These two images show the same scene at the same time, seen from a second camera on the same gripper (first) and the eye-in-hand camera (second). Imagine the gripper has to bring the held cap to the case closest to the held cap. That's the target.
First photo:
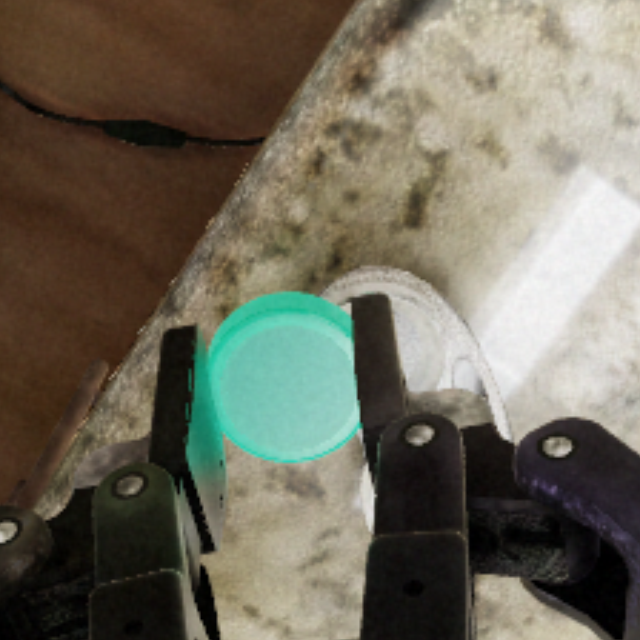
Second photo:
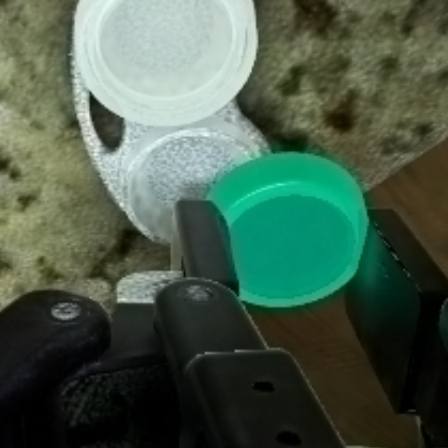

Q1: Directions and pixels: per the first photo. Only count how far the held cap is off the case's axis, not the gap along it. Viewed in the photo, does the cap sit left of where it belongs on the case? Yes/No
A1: Yes
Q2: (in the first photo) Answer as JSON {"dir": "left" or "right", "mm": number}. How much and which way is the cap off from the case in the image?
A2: {"dir": "left", "mm": 16.7}
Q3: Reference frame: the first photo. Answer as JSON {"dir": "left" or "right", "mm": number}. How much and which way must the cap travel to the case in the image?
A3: {"dir": "right", "mm": 16.7}
